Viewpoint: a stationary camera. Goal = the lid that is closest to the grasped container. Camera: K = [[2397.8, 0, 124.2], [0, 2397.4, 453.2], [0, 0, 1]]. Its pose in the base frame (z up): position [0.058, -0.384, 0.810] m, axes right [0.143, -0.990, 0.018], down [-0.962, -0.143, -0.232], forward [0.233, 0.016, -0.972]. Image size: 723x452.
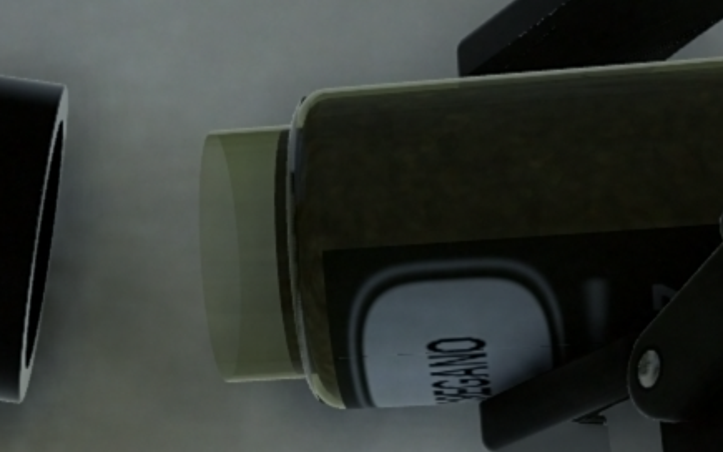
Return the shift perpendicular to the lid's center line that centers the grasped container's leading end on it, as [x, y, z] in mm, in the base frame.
[-0.9, 0.0, -3.1]
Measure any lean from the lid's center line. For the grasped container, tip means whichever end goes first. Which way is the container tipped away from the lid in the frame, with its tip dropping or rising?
dropping
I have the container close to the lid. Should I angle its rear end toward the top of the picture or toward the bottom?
Bottom
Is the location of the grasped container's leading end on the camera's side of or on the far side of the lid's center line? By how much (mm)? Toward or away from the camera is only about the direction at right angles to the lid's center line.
Hard to tell from this view: somewhere between 9 mm to the camera's side and 9 mm to the far side. I'd look again from closer, or from another side.
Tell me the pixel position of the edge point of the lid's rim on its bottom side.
(26, 370)
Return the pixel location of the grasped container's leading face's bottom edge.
(227, 382)
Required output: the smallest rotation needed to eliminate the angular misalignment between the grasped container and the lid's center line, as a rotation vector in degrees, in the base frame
[13, 0, -8]
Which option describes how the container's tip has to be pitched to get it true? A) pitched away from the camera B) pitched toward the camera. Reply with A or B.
B
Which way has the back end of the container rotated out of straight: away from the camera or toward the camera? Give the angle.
Toward the camera, 10°
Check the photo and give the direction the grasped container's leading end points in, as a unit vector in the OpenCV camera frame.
[-0.98, 0.05, 0.20]
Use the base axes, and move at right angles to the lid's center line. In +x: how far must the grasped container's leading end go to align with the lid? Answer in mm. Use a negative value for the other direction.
-1
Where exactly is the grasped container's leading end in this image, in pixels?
(220, 256)
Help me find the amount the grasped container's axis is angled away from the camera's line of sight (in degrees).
81
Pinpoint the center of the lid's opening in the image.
(44, 244)
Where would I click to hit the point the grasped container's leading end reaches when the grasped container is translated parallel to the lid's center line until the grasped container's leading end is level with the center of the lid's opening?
(45, 231)
